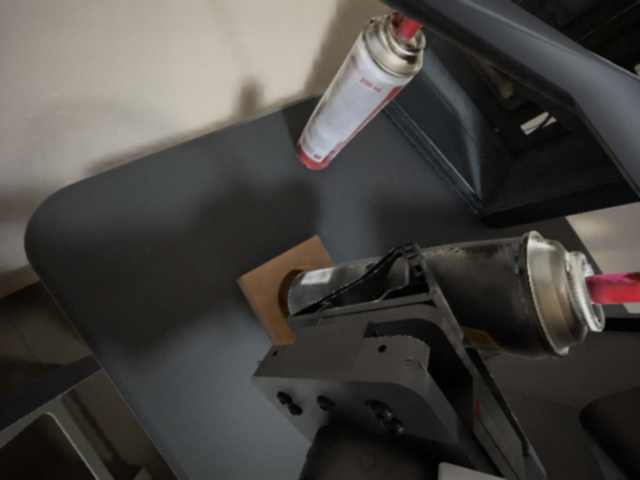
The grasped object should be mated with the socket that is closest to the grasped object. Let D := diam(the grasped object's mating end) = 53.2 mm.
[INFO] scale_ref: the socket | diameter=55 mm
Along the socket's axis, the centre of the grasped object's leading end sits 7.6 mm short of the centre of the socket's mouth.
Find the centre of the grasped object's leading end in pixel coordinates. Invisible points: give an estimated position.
(313, 298)
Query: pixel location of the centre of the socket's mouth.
(307, 295)
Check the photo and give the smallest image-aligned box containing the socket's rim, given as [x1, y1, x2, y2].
[277, 265, 335, 327]
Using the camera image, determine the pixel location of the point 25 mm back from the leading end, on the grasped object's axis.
(332, 298)
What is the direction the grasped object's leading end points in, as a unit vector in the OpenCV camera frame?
[-0.62, 0.18, 0.76]
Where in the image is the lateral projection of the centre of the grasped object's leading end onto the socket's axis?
(310, 295)
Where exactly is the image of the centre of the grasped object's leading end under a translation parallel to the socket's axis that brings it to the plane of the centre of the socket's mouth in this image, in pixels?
(310, 298)
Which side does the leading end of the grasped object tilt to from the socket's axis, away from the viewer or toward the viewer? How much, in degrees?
toward, 17 degrees
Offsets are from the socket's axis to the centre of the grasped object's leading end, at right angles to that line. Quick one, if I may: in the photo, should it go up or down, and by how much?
Up, 3 mm
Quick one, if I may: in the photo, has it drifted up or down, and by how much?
Down, 3 mm
